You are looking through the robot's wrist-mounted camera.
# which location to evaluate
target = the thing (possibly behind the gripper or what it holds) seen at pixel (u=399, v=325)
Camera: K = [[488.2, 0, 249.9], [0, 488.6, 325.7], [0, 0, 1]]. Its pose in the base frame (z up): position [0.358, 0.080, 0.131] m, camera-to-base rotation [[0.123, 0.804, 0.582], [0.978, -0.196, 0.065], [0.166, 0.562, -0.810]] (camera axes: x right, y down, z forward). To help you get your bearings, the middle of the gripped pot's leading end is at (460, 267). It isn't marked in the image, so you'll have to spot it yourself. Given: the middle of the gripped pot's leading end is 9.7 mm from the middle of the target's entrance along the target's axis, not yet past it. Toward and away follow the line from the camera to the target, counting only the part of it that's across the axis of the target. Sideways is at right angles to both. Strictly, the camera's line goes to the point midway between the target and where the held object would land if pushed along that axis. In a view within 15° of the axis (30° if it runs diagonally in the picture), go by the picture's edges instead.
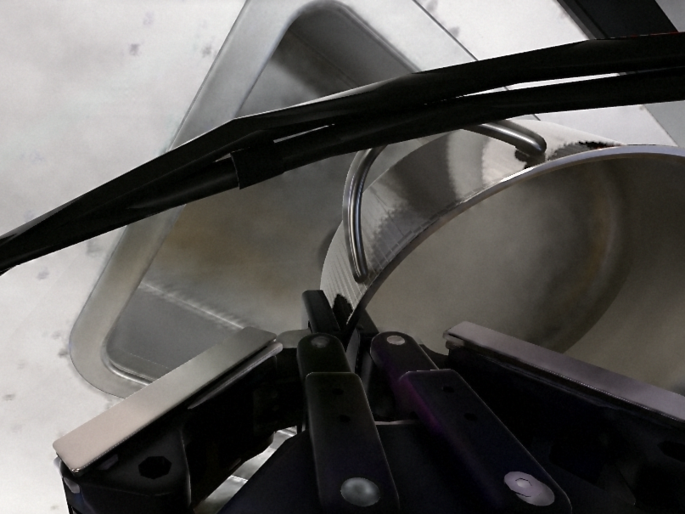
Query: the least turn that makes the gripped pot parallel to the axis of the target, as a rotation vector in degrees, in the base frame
[-6, 0, 0]
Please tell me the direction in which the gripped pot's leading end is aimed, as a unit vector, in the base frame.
[0.00, 0.10, -0.99]
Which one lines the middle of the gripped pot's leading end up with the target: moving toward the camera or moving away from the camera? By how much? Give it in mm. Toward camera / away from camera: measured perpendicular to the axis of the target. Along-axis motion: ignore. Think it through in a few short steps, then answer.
Leading end at (460, 267), target at (399, 325)
Gap along the axis ≈ 9.7 mm
Pushed straight in, it lands at (448, 256)
Its miss has a component of 23.0 px toward the camera
Scale that way ≈ 1.72 px/mm
Offset = 23.0 / 1.72 = 13.4 mm
Answer: Away, 13.4 mm
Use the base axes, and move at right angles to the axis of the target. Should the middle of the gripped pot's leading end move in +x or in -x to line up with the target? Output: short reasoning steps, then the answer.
Move right ≈ -34.4 mm, along [-0.60, 0.80, 0.00]
Move away from the camera ≈ 13.4 mm, along [0.80, 0.60, 0.00]
x: -34.4 × -0.6 + 13.4 × 0.8 = 31.4 mm
Answer: +x
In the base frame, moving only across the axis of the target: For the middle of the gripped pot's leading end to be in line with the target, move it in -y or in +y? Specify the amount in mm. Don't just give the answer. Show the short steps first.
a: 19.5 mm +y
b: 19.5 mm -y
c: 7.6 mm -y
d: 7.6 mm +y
Move right ≈ -34.4 mm, along [-0.60, 0.80, 0.00]
Move away from the camera ≈ 13.4 mm, along [0.80, 0.60, 0.00]
y: -34.4 × 0.8 + 13.4 × 0.6 = -19.5 mm
Answer: b
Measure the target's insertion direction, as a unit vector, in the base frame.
[0.00, 0.00, -1.00]
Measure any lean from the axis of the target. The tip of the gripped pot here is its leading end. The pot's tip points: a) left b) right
b
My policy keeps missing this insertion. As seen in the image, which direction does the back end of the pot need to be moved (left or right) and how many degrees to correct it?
Right, 5 degrees
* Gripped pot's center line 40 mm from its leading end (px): (509, 323)
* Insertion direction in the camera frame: [-0.17, -0.56, 0.81]
